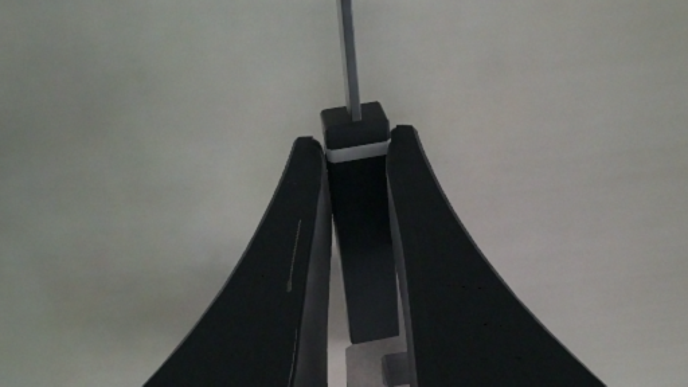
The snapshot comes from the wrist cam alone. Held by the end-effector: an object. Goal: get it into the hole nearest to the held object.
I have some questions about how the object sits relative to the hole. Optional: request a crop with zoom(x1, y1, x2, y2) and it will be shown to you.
zoom(260, 117, 530, 387)
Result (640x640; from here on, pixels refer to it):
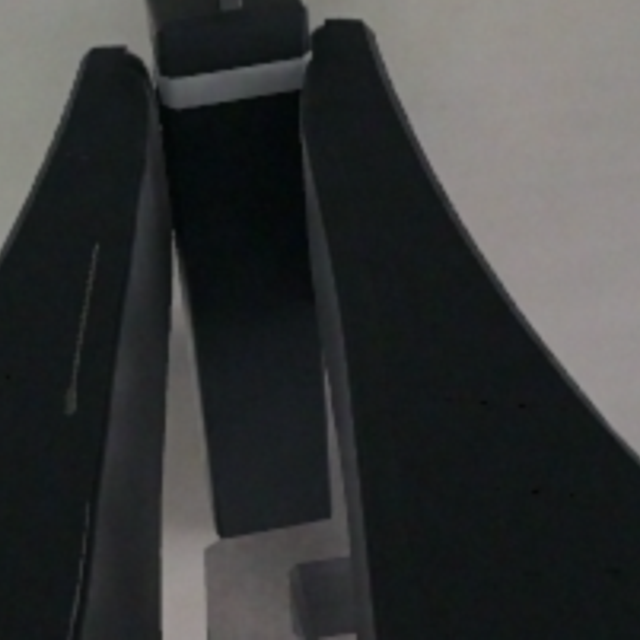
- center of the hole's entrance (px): (353, 593)
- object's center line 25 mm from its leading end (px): (254, 335)
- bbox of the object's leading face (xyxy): [204, 463, 336, 546]
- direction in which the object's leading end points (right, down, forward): [0.09, 0.81, 0.58]
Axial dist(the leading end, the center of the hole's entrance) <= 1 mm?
no
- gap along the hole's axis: 12.3 mm
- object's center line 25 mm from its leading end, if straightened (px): (225, 337)
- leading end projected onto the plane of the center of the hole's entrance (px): (287, 575)
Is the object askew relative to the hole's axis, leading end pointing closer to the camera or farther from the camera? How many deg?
1.4 deg farther
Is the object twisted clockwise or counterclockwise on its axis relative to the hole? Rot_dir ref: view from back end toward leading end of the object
counterclockwise
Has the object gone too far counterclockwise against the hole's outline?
Yes
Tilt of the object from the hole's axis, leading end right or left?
left
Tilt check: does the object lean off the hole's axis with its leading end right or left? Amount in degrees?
6.4 deg left
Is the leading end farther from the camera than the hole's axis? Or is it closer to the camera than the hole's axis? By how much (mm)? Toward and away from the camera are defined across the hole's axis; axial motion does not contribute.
4.6 mm farther
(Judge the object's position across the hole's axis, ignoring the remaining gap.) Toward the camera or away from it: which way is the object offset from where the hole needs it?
Away
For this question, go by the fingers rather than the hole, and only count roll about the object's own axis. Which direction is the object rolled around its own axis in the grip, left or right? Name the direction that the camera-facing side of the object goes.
right
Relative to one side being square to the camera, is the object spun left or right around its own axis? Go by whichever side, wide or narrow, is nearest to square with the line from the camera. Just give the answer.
right
